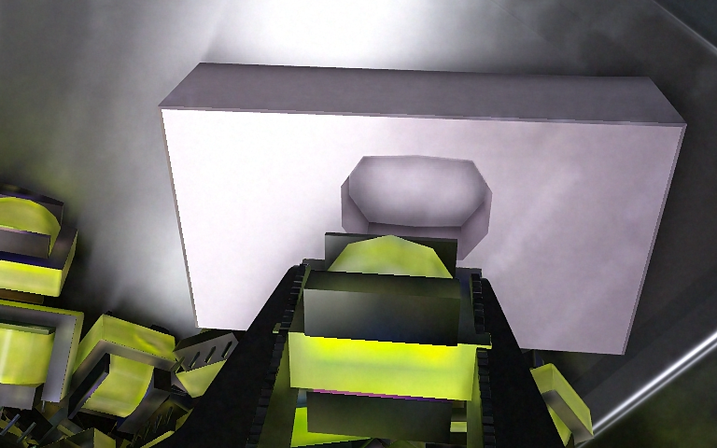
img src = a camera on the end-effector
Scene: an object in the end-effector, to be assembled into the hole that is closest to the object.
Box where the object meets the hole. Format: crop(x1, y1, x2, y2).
crop(230, 78, 600, 448)
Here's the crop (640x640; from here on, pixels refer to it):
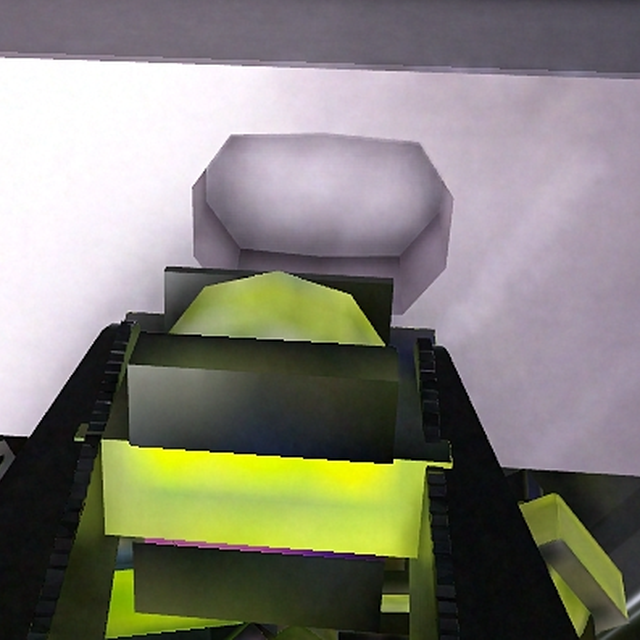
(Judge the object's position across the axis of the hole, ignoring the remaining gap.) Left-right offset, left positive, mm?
3 mm
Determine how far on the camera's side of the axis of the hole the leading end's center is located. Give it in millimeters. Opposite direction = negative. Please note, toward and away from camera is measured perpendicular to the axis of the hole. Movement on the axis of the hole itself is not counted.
2
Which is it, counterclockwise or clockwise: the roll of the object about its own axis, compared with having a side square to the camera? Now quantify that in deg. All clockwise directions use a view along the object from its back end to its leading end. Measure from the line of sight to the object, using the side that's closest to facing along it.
5 degrees counterclockwise
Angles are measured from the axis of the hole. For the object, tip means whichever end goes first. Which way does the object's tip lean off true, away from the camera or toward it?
Away
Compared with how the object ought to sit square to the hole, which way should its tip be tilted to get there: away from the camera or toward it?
Toward it
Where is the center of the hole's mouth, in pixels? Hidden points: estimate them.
x=320, y=228
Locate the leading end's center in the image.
x=277, y=362
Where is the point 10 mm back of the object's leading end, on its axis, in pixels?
x=268, y=429
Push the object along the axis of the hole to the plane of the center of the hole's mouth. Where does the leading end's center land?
x=292, y=212
